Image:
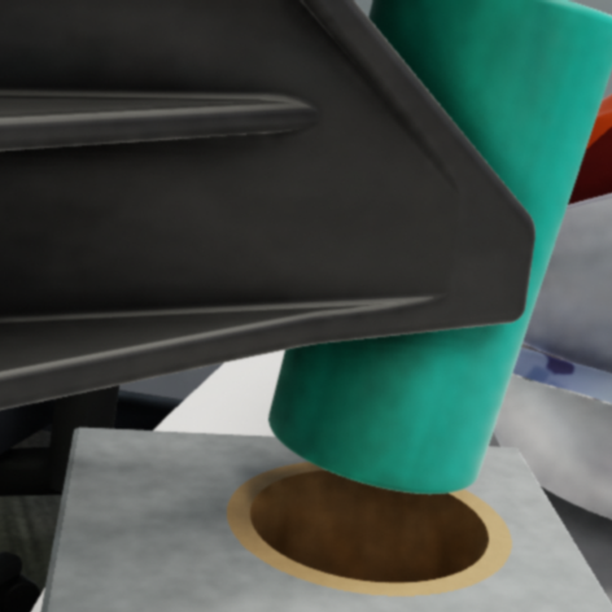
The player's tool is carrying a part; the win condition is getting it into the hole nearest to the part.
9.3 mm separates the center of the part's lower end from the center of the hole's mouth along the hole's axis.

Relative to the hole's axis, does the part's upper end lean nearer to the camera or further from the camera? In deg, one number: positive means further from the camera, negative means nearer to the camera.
5

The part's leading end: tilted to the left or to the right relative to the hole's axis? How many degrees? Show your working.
Leading end at (372, 448)
50 mm back along its center line: (480, 73)
If it were straight, that would be at (421, 64)
The difference has a component of 60.1 px to the right
At about 8.36 px/mm, that's 60.1 / 8.36 = 7.2 mm
Its upper end leans asin(7.2 / 50) = 8° that way, so its leading end points to the left
Final answer: 8° left

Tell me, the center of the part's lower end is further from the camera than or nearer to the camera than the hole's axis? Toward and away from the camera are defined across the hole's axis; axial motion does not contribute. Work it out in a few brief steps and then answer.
Leading end at (372, 448), hole at (369, 521)
Gap along the axis ≈ 9.3 mm
Pushed straight in, it lands at (364, 509)
Its miss has a component of 11.4 px further from the camera
Scale that way ≈ 3.26 px/mm
Offset = 11.4 / 3.26 = 3.5 mm
Final answer: further
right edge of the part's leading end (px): (477, 477)
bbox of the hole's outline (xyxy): [249, 469, 488, 582]
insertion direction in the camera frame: [-0.10, 0.89, 0.44]
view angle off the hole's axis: 63°
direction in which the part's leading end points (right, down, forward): [-0.25, 0.89, 0.37]
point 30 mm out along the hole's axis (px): (396, 311)
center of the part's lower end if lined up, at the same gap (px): (377, 460)
